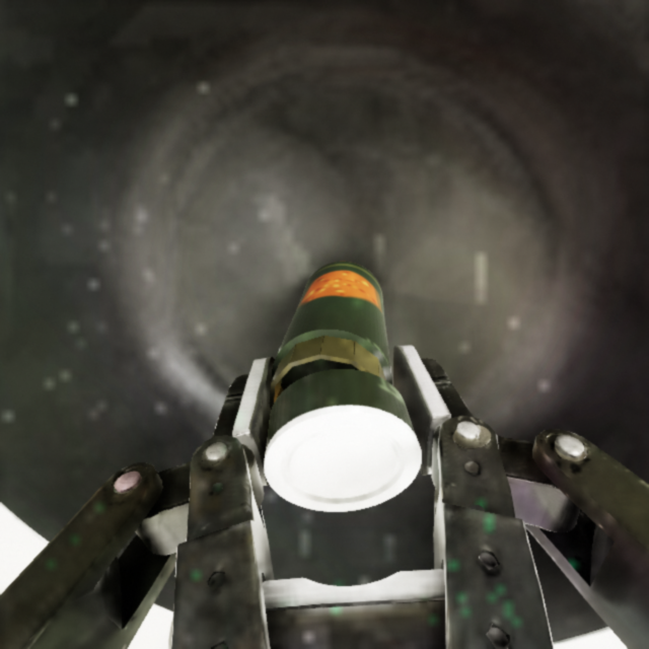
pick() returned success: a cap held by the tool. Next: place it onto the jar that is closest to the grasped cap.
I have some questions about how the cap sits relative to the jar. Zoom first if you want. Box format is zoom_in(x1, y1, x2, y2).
zoom_in(240, 290, 470, 520)
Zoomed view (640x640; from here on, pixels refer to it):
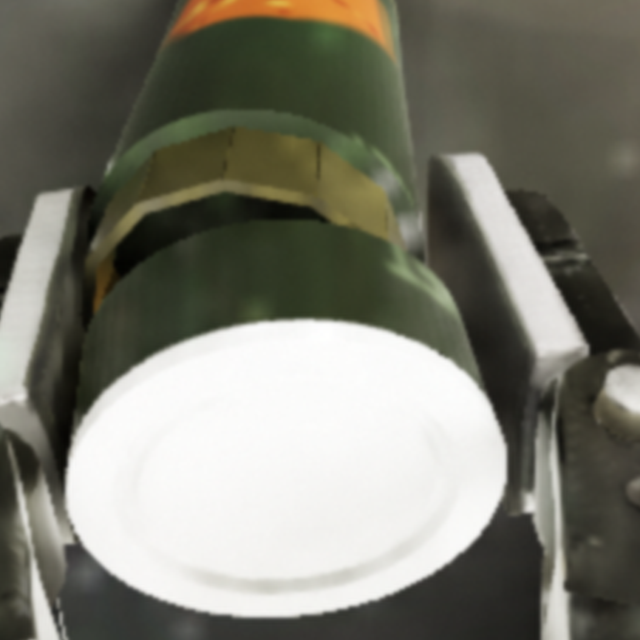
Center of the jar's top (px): (243, 324)
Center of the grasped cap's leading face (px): (274, 371)
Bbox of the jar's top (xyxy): [80, 182, 413, 447]
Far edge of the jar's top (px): (229, 445)
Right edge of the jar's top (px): (414, 349)
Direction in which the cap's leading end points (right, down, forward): [-0.04, -0.51, 0.86]
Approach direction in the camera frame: [0.11, -0.45, 0.89]
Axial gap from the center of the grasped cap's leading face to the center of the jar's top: 4.3 mm
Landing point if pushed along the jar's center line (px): (277, 342)
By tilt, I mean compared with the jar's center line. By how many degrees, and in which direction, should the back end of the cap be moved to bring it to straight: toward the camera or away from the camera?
3.0°, toward the camera
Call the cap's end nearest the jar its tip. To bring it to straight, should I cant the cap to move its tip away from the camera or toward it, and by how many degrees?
Tip away from the camera, 3.0°
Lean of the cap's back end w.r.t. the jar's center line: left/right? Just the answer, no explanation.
Right
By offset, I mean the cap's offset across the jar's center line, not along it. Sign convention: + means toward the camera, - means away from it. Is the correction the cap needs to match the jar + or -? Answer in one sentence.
The correction is +.
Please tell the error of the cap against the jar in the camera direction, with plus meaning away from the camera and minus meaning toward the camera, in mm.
+1.8 mm
